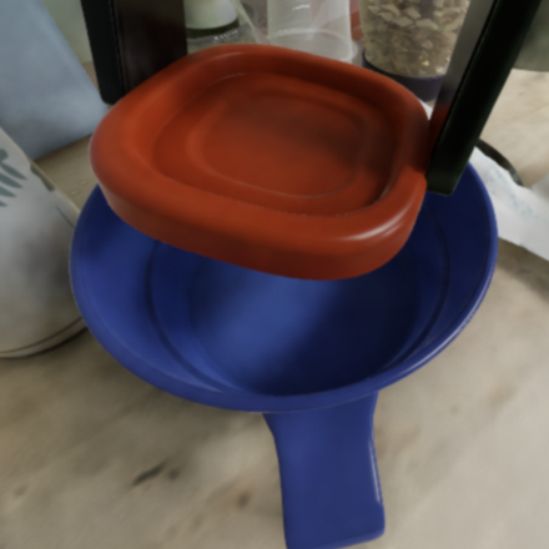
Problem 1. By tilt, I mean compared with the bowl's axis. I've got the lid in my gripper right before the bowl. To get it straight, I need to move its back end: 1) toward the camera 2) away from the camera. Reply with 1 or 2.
2
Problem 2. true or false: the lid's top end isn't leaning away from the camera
true
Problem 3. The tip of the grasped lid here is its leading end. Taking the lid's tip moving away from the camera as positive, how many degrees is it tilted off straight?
2°
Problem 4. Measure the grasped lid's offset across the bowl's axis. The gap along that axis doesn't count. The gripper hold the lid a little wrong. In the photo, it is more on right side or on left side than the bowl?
Left side
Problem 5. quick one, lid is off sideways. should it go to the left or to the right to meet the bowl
to the right
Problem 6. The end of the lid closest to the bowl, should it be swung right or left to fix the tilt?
It should be swung right.
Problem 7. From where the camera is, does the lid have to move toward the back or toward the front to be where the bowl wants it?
front
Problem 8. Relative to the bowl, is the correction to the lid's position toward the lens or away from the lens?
Toward the lens
